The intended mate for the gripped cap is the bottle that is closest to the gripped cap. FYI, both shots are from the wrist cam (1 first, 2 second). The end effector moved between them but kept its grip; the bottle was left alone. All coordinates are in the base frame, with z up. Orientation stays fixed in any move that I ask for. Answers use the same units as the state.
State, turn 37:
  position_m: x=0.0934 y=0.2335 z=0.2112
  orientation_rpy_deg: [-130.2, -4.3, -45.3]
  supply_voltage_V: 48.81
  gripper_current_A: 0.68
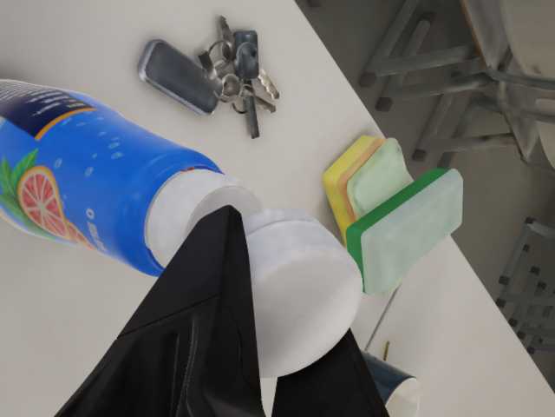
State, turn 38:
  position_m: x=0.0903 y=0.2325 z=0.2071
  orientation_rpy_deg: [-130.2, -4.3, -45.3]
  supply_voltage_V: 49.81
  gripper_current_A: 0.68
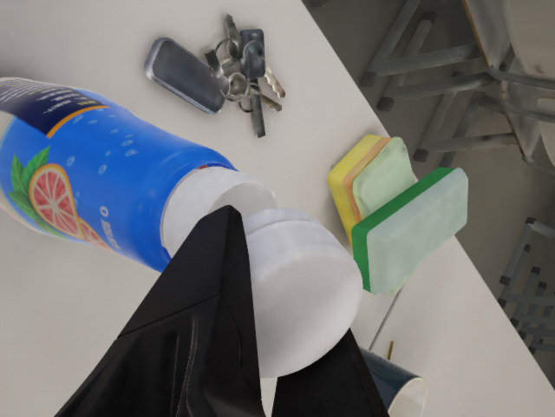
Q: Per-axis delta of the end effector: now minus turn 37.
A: x=-0.0031 y=-0.0010 z=-0.0041
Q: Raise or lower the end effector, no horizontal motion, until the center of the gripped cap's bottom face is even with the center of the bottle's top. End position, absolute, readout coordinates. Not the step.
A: x=0.0903 y=0.2325 z=0.1912
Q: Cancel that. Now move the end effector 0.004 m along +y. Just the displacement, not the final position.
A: x=0.0000 y=0.0040 z=0.0000
